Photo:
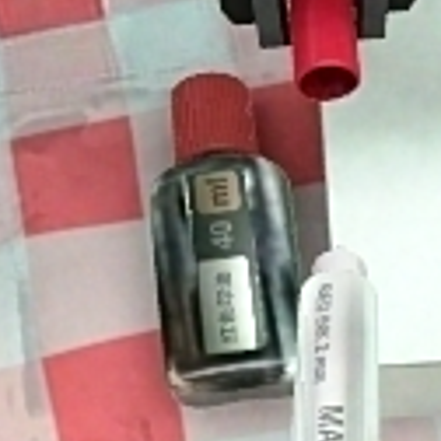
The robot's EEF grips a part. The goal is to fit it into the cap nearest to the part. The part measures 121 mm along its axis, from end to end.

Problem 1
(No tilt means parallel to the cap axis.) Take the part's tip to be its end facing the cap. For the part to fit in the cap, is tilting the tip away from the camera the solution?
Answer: No
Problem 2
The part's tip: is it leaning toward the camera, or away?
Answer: away
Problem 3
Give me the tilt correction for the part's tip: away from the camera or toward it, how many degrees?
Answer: Toward the camera, 26°
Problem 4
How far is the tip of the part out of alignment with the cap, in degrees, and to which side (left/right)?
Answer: 4 degrees, right
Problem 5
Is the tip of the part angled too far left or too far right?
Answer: Too far right
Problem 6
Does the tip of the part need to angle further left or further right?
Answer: Further left
